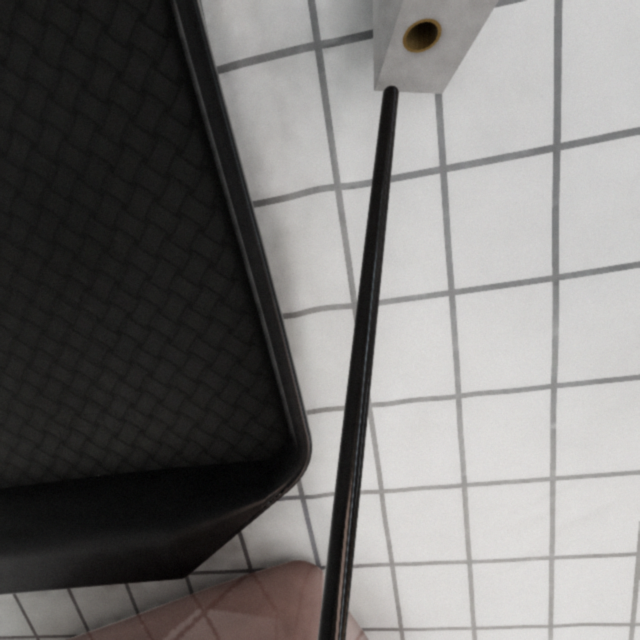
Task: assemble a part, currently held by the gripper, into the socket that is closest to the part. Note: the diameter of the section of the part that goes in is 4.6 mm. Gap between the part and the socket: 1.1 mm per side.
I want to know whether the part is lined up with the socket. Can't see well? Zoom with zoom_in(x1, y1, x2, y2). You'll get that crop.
zoom_in(230, 0, 480, 250)
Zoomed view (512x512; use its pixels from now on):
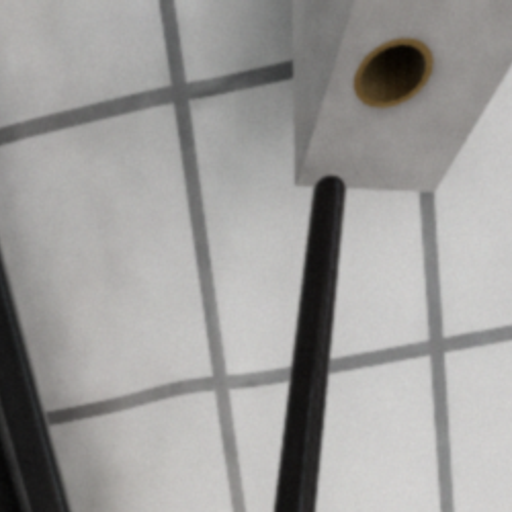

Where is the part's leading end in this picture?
[330, 183]

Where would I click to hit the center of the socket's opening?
[392, 75]

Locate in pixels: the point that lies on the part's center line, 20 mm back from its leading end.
[313, 340]

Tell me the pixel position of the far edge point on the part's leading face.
[331, 196]

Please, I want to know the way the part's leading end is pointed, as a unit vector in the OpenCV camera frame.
[0.11, -0.99, 0.04]

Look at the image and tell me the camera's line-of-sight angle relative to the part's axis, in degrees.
52

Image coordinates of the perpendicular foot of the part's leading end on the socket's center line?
[393, 125]

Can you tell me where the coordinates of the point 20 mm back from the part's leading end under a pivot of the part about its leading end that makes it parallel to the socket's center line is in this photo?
[332, 341]

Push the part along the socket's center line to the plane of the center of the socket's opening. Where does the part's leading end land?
[329, 138]

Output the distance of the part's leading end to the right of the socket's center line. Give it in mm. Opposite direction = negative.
-7.3

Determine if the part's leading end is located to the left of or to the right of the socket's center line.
left

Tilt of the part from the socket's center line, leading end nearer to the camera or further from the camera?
further

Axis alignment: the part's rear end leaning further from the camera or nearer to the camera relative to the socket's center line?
nearer

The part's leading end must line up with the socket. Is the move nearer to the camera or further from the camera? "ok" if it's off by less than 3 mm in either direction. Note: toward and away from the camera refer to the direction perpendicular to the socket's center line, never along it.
nearer

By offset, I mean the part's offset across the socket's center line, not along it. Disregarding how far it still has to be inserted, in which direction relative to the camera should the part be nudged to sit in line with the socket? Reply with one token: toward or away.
toward

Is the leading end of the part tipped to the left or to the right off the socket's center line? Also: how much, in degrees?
7 degrees right

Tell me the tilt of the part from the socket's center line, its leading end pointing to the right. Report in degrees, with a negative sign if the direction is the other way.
7
